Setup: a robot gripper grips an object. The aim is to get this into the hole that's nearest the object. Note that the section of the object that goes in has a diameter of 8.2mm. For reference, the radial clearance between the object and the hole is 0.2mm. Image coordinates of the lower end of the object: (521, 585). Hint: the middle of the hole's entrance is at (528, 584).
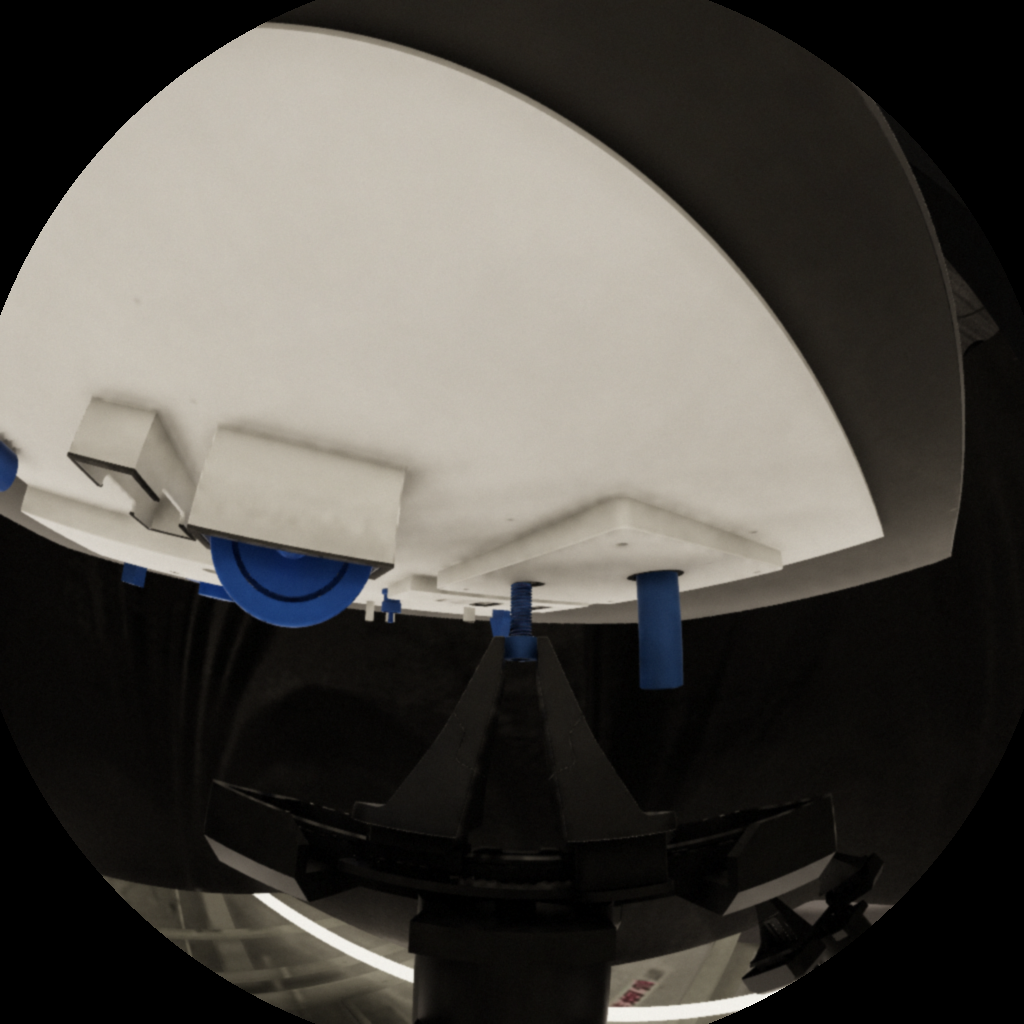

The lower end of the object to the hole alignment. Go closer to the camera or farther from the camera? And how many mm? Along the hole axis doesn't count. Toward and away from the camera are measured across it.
Unclear from this view: probably between 4.0 mm closer and 7.0 mm farther. A closer look or another angle would help.
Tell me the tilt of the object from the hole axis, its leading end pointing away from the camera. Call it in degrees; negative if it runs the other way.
8.0
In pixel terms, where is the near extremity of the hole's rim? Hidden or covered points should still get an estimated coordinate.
(529, 582)
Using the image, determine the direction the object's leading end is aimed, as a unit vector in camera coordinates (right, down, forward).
[0.01, -0.88, 0.47]
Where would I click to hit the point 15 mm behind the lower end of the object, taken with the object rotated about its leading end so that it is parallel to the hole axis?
(521, 624)
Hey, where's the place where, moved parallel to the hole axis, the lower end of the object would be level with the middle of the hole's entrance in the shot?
(521, 582)
